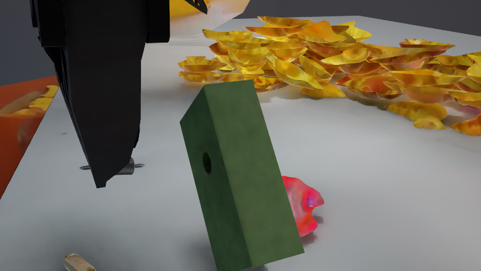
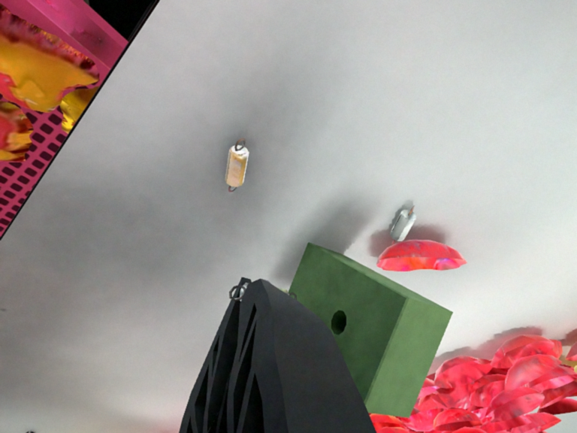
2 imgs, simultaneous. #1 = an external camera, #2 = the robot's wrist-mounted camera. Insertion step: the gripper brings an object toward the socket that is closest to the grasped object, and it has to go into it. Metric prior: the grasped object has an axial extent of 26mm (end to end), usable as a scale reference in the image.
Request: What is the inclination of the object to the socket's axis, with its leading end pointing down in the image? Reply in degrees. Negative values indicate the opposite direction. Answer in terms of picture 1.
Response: 7

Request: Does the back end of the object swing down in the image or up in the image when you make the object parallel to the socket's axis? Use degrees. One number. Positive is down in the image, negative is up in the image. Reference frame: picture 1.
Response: 7

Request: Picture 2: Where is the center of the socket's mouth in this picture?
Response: x=338, y=322

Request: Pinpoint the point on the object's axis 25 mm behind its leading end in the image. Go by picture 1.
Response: x=82, y=167

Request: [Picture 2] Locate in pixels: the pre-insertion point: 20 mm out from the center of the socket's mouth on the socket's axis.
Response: x=296, y=311

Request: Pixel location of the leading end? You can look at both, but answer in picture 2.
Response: x=296, y=300

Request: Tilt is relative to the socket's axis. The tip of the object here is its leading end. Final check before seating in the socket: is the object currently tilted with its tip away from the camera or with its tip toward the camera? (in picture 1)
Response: It is tilted with its tip 3° away from the camera.

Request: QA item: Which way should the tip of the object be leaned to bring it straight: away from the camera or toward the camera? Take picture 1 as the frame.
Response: The tip should be leaned 3° toward the camera.

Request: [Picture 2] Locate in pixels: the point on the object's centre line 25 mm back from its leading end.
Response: x=233, y=292

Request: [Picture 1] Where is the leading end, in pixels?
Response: x=145, y=165

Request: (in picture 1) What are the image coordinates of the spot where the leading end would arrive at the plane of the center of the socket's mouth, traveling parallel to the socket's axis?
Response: x=200, y=156

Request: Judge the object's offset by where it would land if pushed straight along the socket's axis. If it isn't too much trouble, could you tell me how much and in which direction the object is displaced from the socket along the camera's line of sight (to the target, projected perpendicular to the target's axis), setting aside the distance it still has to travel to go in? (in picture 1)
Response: 6.3 mm away from the camera

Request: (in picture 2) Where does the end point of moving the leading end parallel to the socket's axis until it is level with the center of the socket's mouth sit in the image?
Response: x=350, y=315

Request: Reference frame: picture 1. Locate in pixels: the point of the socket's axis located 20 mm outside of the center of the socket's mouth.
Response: x=161, y=171

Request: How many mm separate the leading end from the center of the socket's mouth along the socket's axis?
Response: 24.6 mm

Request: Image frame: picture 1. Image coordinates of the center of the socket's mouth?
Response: x=206, y=162

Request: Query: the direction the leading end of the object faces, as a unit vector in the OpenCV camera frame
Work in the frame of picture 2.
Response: [0.82, 0.23, 0.53]

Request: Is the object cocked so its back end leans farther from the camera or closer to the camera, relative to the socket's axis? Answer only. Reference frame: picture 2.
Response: closer
